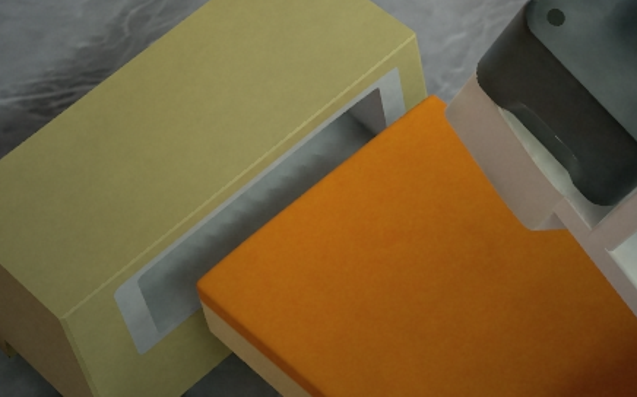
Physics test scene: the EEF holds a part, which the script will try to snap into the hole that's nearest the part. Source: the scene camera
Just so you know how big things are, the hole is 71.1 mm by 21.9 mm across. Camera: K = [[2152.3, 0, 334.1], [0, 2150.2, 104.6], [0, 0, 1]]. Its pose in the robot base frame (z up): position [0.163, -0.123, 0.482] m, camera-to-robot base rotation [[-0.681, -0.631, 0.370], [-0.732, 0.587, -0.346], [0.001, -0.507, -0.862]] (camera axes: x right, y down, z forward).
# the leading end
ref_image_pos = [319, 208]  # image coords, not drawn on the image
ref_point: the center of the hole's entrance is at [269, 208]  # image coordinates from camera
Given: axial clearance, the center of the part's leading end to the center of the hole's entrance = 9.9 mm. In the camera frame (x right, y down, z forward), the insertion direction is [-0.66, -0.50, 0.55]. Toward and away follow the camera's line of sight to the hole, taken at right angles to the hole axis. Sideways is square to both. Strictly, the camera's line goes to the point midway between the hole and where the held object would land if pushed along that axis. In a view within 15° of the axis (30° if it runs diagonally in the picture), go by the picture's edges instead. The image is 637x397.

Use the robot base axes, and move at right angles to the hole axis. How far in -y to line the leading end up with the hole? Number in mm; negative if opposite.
-6.8
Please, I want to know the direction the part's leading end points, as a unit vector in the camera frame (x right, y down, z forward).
[-0.66, -0.53, 0.54]
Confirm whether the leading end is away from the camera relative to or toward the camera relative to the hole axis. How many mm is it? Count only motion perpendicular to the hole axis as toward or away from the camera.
away, 0.5 mm
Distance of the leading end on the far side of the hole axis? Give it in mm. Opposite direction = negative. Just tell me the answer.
0.5
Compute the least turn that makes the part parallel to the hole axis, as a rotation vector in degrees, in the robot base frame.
[0, 2, 1]
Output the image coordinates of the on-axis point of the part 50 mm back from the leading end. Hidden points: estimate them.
[477, 341]
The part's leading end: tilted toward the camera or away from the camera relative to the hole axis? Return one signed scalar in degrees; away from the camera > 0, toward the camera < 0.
-1
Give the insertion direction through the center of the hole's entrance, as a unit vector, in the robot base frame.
[0.98, 0.00, -0.22]
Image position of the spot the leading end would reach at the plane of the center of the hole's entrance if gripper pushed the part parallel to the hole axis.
[290, 184]
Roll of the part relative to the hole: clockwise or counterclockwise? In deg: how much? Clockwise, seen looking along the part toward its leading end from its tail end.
clockwise, 1°
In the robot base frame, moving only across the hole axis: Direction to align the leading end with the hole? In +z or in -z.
-z
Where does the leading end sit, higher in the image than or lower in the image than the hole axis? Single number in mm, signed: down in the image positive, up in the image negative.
-7.1
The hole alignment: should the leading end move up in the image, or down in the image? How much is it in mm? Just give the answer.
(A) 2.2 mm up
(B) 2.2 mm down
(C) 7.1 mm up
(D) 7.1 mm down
D
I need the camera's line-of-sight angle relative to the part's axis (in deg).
59°
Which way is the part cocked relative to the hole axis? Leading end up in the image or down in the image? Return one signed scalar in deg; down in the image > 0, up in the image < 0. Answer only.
-1
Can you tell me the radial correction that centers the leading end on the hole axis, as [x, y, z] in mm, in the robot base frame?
[-0.5, 6.8, -2.0]
